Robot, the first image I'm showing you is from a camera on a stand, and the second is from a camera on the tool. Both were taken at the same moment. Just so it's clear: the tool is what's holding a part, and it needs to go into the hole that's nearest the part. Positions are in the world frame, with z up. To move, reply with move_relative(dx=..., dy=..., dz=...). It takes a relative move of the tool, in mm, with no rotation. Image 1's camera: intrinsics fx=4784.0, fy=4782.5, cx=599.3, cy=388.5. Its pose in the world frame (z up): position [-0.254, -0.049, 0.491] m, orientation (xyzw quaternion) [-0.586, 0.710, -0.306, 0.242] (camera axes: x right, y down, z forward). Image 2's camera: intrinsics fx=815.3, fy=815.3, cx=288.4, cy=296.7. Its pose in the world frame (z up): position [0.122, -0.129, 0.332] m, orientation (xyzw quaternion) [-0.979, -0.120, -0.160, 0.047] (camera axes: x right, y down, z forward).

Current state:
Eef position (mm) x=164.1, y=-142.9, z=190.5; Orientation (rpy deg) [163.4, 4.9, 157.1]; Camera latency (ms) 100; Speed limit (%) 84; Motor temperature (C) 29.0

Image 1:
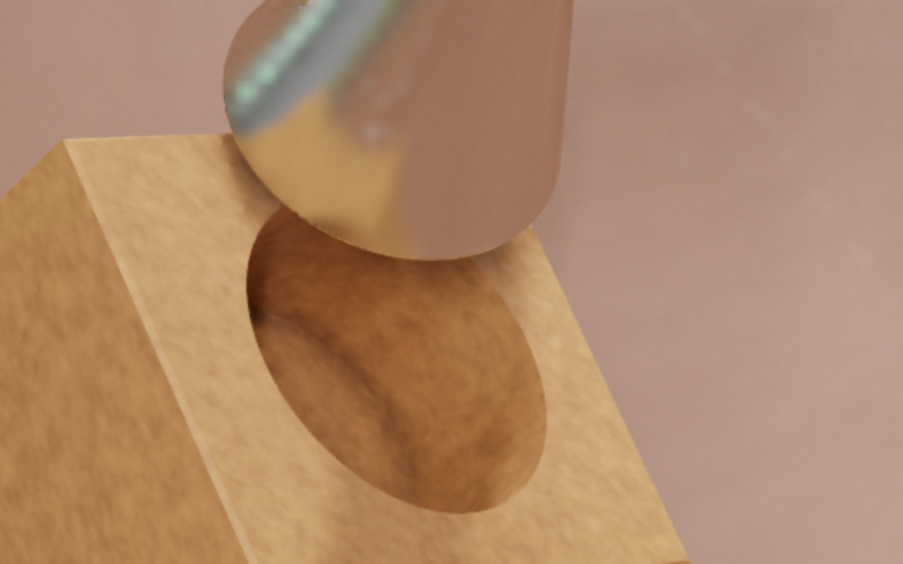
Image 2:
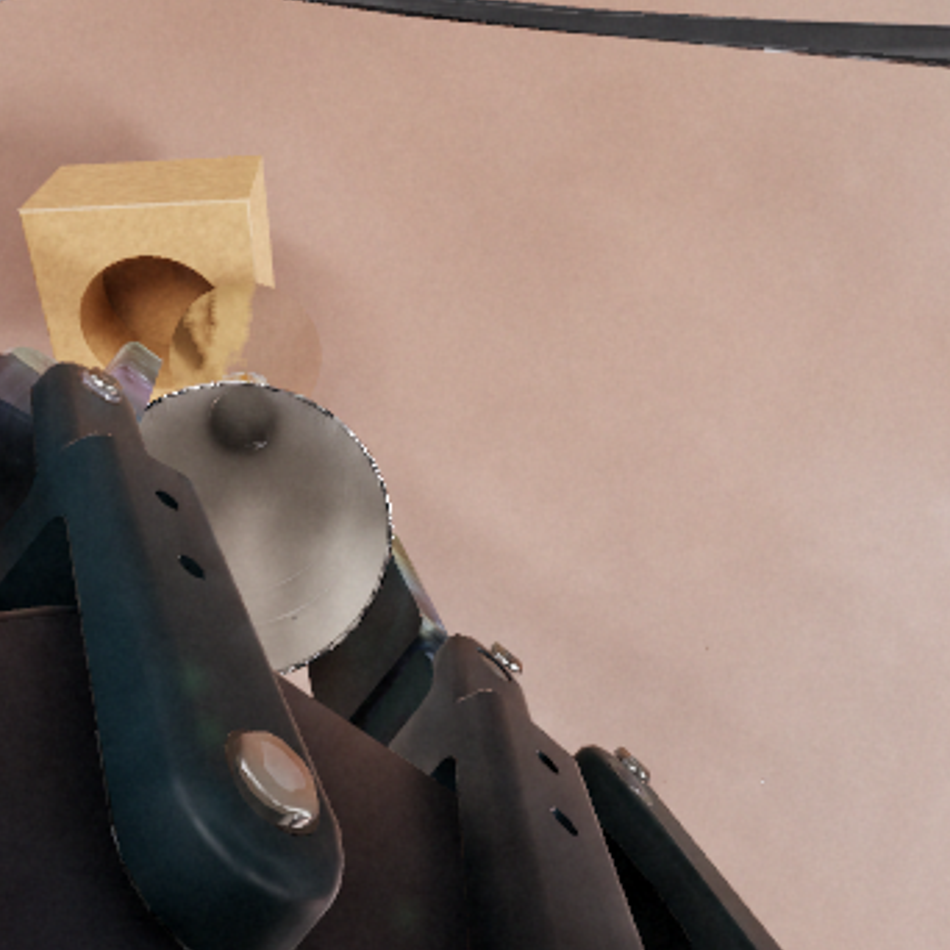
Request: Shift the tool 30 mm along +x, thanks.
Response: move_relative(dx=30.0, dy=0.0, dz=0.0)
